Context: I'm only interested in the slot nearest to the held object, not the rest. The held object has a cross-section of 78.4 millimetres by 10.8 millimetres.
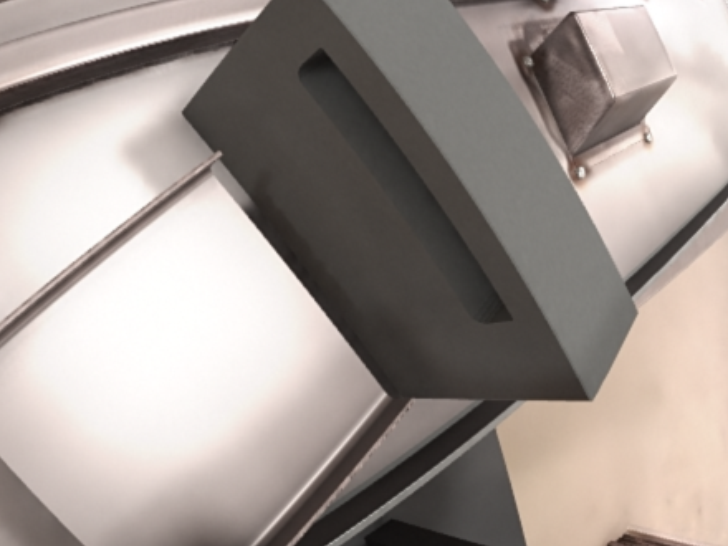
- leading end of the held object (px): (312, 284)
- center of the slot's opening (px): (409, 194)
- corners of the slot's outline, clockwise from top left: (292, 72), (321, 46), (514, 320), (475, 325)
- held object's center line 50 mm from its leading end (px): (166, 426)
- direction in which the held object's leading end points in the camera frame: [0.68, -0.64, 0.36]
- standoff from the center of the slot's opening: 28.4 mm
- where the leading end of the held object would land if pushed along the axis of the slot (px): (379, 219)
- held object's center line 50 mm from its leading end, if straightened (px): (165, 427)

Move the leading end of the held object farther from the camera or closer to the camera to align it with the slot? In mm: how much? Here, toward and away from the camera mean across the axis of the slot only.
closer, 16.0 mm

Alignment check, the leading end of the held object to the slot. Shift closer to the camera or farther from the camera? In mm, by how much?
closer, 16.0 mm

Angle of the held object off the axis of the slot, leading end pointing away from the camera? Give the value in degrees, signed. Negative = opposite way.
3

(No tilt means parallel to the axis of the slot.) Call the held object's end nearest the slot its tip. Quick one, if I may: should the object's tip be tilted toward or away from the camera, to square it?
Toward

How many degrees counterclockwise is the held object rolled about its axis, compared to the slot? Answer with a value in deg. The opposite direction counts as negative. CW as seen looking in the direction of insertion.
2

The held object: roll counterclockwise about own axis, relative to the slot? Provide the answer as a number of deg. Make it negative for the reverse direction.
2
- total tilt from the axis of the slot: 3°
